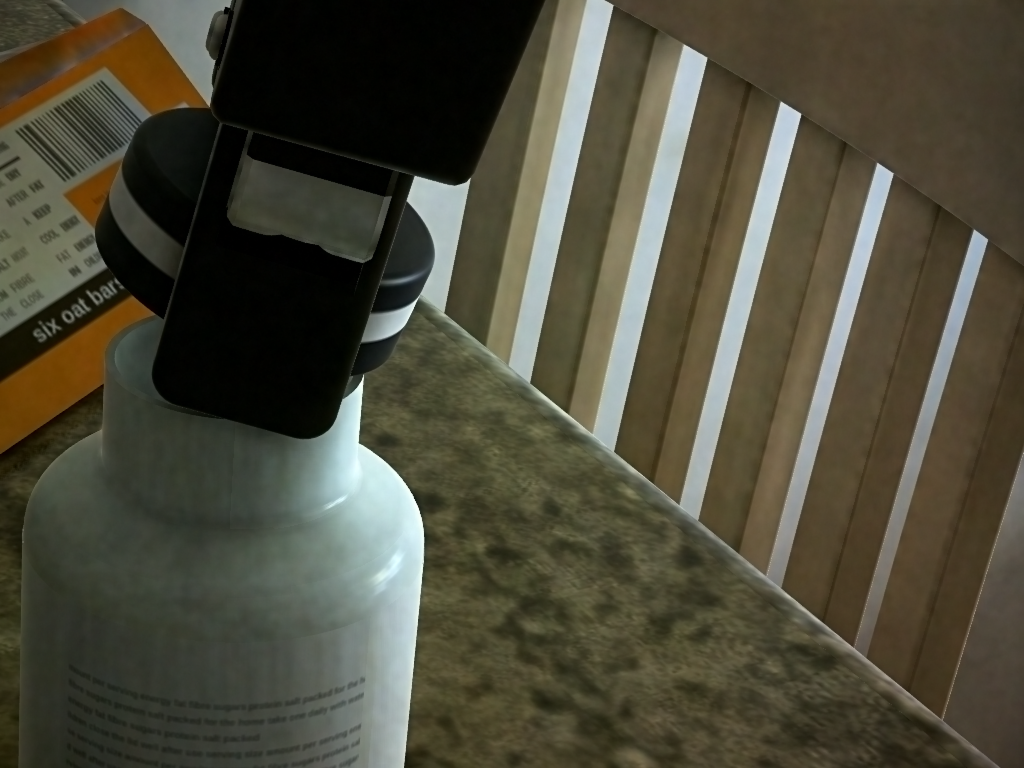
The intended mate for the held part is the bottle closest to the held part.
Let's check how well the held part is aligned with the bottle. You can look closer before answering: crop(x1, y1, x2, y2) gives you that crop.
crop(10, 120, 440, 550)
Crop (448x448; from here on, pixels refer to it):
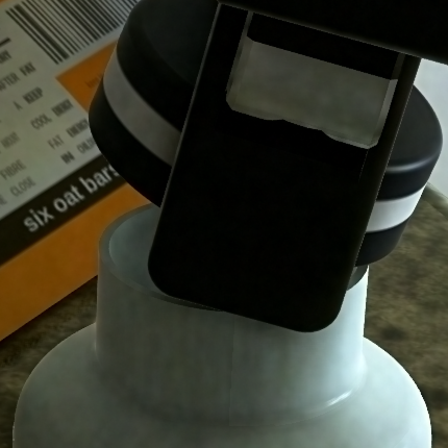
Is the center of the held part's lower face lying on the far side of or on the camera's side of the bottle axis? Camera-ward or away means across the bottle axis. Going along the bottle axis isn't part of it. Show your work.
Lower end at [245, 173], bottle at [234, 250]
Gap along the axis ≈ 6.6 mm
Pushed straight on, it lands at [242, 224]
Its miss has a component of 27.0 px away from the camera
Scale that way ≈ 3.65 px/mm
Offset = 27.0 / 3.65 = 7.4 mm
Answer: Far side
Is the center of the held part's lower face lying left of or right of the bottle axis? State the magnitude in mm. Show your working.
Lower end at [245, 173], bottle at [234, 250]
Gap along the axis ≈ 6.6 mm
Pushed straight on, it lands at [242, 224]
Its miss has a component of 6.5 px right
Scale that way ≈ 8.48 px/mm
Offset = 6.5 / 8.48 = 0.8 mm
Answer: Right, 0.8 mm
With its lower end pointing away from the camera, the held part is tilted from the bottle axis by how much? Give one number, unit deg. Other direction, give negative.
2
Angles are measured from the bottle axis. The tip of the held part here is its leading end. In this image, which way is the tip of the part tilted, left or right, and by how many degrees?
Left, 19 degrees
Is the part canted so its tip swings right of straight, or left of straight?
Left
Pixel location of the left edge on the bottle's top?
[98, 243]
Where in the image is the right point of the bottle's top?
[369, 258]
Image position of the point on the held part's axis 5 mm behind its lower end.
[261, 138]
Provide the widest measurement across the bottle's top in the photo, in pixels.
269 px
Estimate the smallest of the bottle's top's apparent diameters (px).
117 px
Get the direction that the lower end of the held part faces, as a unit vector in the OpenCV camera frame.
[-0.42, 0.81, 0.41]
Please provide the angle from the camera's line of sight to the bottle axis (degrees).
64°
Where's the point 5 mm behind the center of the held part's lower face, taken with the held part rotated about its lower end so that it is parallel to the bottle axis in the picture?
[247, 135]
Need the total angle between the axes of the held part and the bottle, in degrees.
19°
